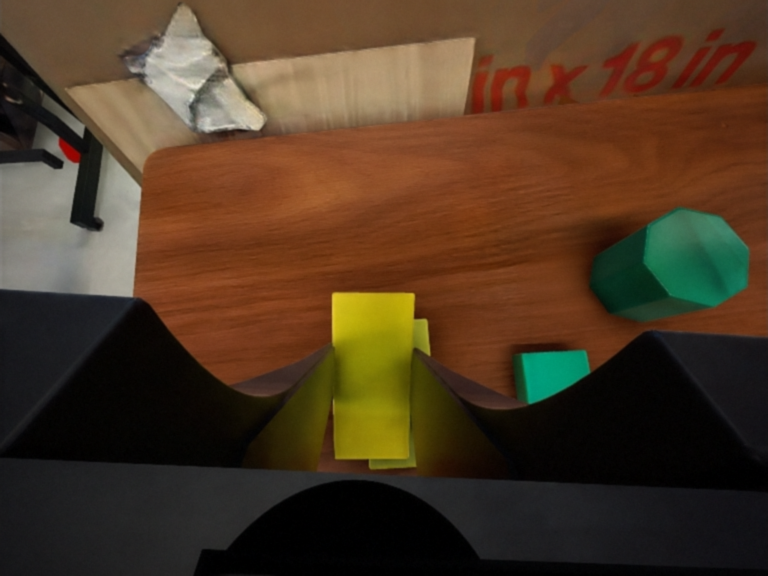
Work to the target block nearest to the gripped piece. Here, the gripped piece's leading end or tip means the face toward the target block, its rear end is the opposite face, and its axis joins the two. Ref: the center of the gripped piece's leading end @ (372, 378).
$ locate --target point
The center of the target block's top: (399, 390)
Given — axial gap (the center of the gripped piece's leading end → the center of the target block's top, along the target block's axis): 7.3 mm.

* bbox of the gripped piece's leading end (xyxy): [334, 306, 409, 458]
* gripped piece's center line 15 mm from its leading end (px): (373, 378)
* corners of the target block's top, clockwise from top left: (361, 321), (427, 317), (441, 466), (368, 470)
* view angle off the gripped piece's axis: 1°
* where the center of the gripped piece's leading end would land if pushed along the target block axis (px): (374, 378)
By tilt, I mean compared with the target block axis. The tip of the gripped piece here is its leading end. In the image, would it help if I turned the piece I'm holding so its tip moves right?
Yes
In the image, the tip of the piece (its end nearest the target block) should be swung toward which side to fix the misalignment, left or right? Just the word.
right
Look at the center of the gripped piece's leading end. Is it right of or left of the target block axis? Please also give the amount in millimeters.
left, 10.9 mm
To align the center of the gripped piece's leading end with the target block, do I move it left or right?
right
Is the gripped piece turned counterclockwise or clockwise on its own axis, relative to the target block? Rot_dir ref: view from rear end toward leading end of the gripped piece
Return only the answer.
clockwise
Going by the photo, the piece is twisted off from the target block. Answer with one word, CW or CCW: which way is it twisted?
CW
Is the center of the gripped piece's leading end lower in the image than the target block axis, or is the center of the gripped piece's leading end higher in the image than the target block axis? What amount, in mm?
higher, 5.0 mm
